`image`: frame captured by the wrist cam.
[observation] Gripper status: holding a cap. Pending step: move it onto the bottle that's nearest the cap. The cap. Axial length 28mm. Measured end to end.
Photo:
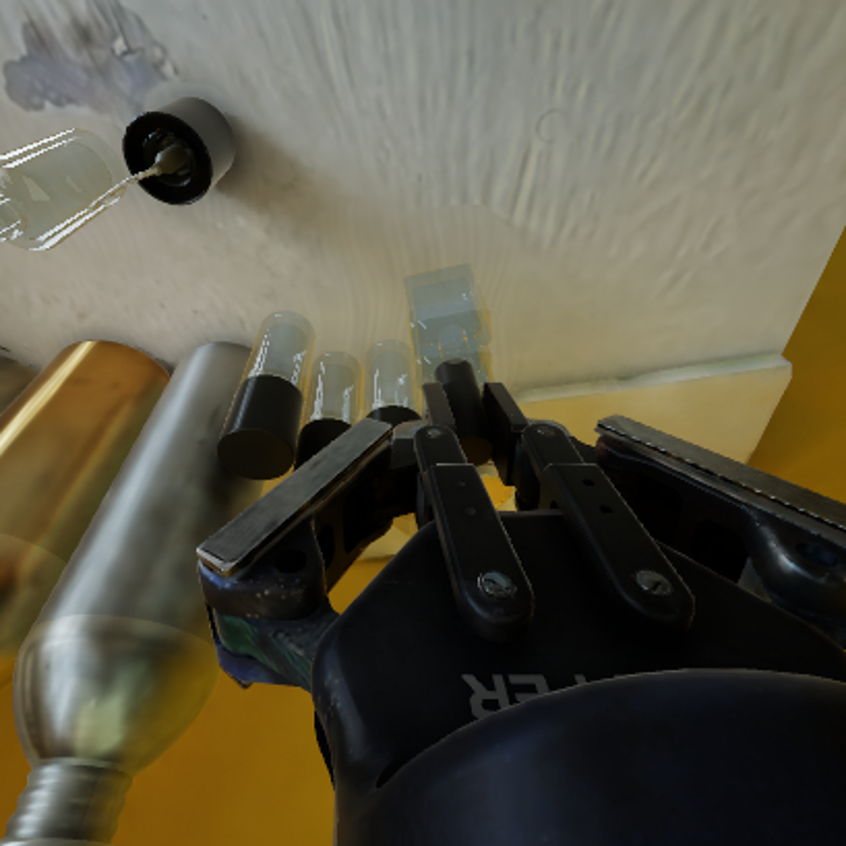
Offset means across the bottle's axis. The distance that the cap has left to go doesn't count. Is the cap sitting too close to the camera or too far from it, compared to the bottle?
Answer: Too far

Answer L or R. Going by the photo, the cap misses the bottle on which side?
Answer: L

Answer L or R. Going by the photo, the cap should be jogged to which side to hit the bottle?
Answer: R

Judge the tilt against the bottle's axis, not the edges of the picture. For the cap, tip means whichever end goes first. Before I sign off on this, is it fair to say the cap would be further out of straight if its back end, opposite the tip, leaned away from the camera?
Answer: Yes
